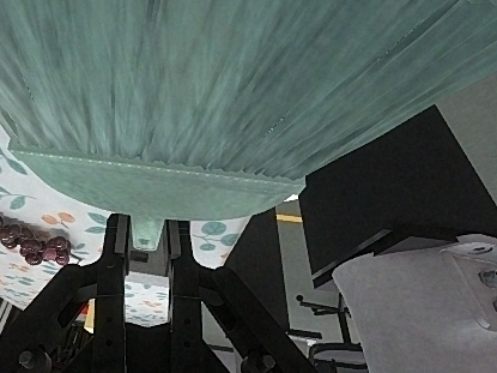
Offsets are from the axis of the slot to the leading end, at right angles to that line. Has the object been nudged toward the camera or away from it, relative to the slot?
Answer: Toward it

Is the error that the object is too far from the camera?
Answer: No

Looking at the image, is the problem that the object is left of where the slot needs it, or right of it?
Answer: It's right of it.

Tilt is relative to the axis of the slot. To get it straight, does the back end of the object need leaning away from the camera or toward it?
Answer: Away from the camera

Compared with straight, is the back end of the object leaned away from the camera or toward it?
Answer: Toward the camera
